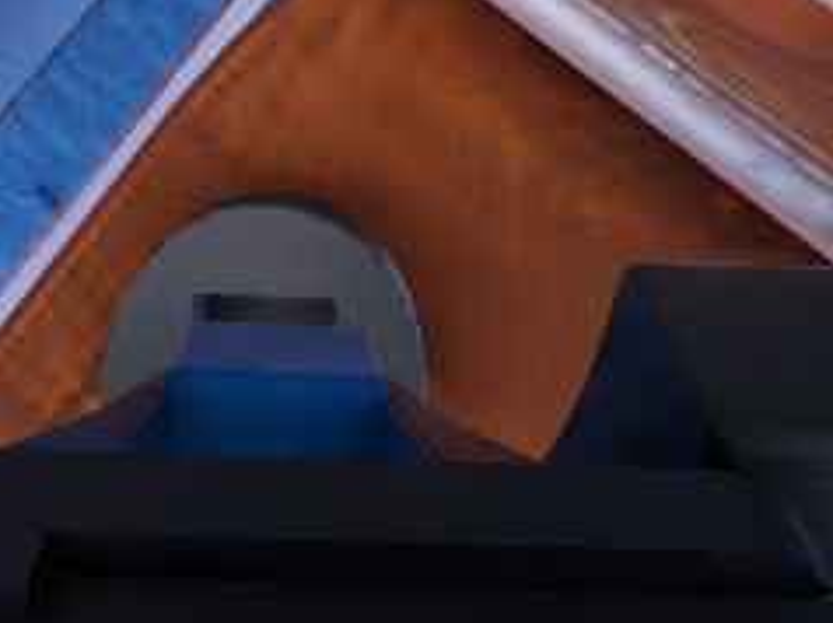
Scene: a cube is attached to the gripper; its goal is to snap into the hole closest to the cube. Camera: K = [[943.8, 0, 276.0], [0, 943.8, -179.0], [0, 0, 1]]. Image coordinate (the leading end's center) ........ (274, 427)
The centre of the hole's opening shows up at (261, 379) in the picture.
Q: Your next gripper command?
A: Tilt the cube's tail end 4° left, pivoting on its leading end. Shift the cube 6.4 mm left and 4.4 mm down in the image. Then push it straight in.

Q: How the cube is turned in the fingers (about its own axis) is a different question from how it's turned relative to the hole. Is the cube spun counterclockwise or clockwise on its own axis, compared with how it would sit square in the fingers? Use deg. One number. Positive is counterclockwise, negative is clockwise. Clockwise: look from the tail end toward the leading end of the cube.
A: -1
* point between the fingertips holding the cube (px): (269, 395)
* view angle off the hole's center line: 16°
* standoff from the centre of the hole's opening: 42.4 mm
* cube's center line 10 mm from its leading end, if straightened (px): (269, 451)
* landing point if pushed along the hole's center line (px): (293, 355)
